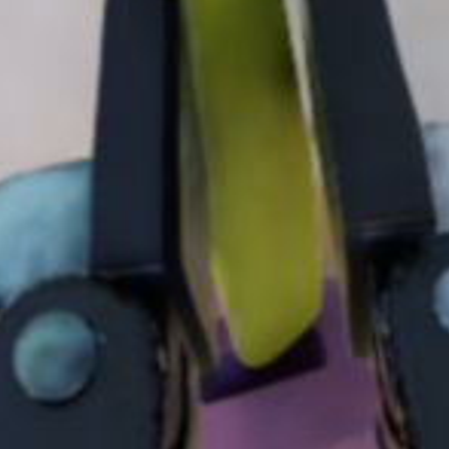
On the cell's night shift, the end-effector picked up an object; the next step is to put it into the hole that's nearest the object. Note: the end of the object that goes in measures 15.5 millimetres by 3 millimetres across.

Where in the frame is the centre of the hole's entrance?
[259, 364]

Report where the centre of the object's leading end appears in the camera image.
[282, 341]

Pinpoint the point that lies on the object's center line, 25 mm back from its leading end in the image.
[264, 218]

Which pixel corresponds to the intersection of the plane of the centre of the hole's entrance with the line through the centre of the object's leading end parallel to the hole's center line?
[285, 363]

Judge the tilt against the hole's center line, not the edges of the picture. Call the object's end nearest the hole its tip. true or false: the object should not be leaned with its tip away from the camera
false

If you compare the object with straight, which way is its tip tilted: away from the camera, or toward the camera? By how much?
Toward the camera, 3 degrees

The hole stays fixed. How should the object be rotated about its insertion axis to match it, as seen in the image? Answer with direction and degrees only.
clockwise 28 degrees

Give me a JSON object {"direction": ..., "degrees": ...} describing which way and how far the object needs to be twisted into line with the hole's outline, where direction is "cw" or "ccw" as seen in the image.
{"direction": "cw", "degrees": 28}

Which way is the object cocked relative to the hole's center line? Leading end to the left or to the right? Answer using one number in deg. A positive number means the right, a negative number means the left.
-1

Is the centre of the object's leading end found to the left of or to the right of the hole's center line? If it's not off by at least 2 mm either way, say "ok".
Right
